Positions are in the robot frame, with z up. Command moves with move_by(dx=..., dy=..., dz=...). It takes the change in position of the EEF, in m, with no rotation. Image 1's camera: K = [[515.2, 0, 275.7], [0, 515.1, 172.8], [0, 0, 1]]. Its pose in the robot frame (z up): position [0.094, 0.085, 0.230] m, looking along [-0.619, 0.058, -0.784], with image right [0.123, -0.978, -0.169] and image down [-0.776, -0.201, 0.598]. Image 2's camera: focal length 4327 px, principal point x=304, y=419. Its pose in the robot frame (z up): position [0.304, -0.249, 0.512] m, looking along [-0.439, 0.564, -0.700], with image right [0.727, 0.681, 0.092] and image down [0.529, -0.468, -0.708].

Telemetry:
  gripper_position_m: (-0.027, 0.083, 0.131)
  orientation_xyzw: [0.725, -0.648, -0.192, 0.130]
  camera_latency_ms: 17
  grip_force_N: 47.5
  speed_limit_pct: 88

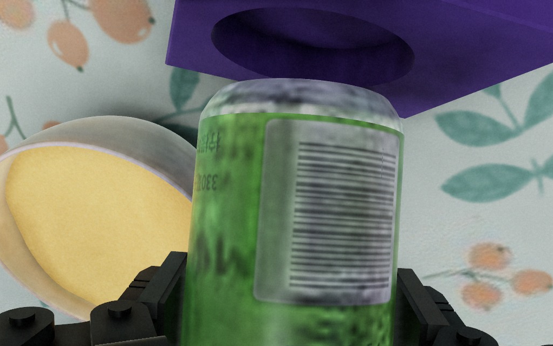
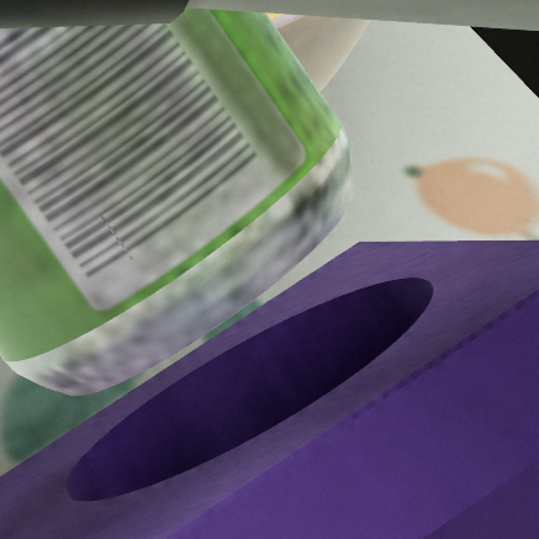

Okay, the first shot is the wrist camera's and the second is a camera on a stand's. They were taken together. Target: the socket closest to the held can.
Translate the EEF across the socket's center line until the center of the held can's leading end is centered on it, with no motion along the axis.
move_by(dx=-0.002, dy=0.000, dz=-0.002)
